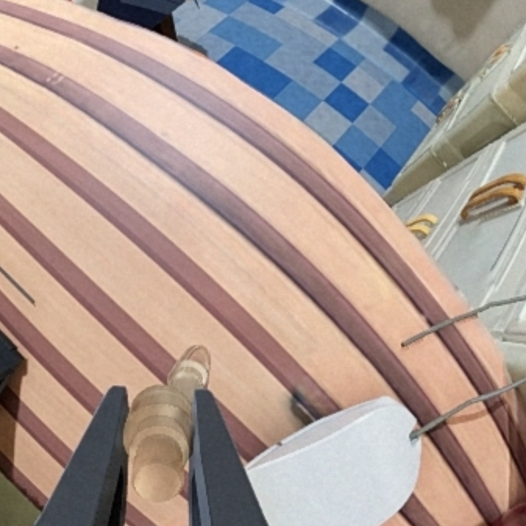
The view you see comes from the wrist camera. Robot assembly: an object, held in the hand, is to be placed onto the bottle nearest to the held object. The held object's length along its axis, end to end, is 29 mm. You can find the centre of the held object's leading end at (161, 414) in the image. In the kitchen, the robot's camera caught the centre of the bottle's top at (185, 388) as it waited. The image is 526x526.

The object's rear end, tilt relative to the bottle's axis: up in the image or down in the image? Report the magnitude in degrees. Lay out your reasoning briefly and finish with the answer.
Leading end at (161, 414)
20 mm back along its center line: (158, 456)
If it were straight, that would be at (142, 448)
The difference has a component of 7.6 px down in the image
At about 5.41 px/mm, that's 7.6 / 5.41 = 1.4 mm
Its rear end leans asin(1.4 / 20) = 4° that way, so its leading end points up in the image
So: down, 4°
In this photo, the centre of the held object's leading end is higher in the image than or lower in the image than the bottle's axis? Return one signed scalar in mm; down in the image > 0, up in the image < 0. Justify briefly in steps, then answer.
Leading end at (161, 414), bottle at (185, 388)
Gap along the axis ≈ 33.1 mm
Pushed straight on, it lands at (178, 384)
Its miss has a component of 3.6 px up in the image
Scale that way ≈ 3.15 px/mm
Offset = 3.6 / 3.15 = 1.1 mm
So: -1.1
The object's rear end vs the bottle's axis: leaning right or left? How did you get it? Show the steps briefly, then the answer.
Leading end at (161, 414)
20 mm back along its center line: (158, 456)
If it were straight, that would be at (142, 448)
The difference has a component of 16.1 px right
At about 5.82 px/mm, that's 16.1 / 5.82 = 2.8 mm
Its rear end leans asin(2.8 / 20) = 8° that way, so its leading end points left
So: right
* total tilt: 9°
